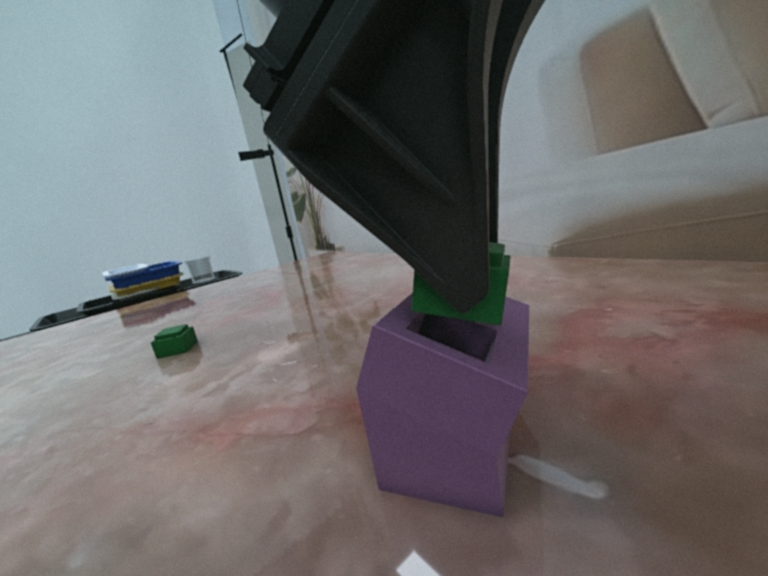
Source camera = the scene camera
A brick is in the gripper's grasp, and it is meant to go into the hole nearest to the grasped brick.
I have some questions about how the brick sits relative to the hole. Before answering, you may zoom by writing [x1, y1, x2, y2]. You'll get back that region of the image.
[390, 270, 550, 430]
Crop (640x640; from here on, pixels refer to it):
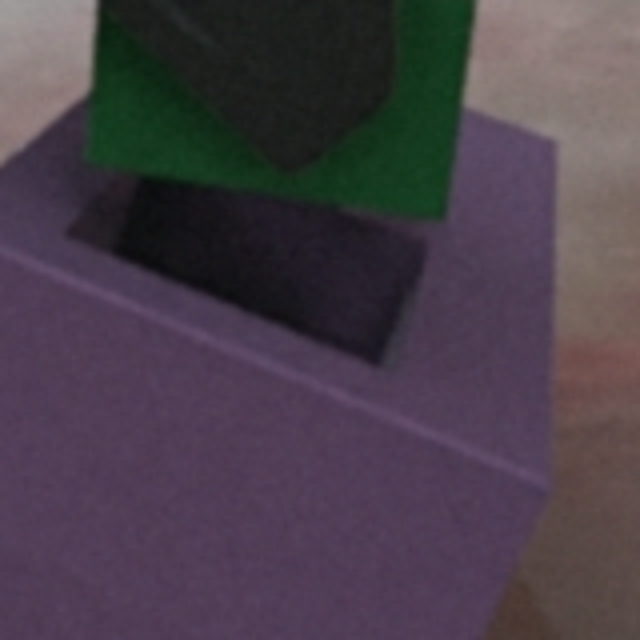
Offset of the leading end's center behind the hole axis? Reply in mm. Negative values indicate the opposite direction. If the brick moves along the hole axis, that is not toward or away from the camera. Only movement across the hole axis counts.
-1.5
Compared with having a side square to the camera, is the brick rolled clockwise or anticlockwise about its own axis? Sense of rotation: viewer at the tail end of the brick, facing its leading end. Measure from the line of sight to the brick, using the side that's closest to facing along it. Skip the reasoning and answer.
clockwise
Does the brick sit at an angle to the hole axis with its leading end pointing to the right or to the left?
right
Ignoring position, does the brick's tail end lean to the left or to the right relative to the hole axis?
left
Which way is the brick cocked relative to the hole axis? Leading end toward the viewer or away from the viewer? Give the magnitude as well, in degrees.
toward, 1°
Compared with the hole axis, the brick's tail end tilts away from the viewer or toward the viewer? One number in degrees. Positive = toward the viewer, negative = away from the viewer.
-1
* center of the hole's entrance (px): x=258, y=239
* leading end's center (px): x=283, y=141
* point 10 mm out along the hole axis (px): x=289, y=153
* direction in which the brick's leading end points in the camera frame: [-0.04, 0.96, 0.27]
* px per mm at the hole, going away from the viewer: 3.9
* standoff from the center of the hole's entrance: 11.5 mm
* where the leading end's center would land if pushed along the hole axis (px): x=247, y=242
